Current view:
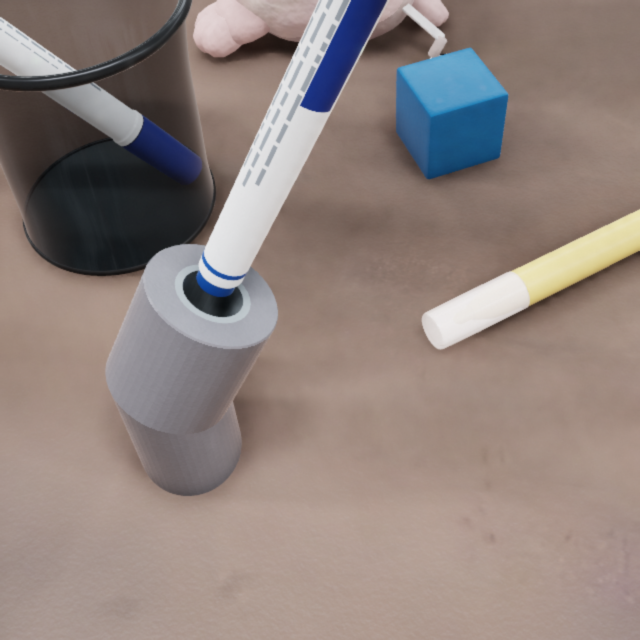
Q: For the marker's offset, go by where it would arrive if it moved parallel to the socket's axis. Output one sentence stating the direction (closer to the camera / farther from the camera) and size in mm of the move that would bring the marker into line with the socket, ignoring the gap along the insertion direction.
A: Move it 4 mm closer to the camera.
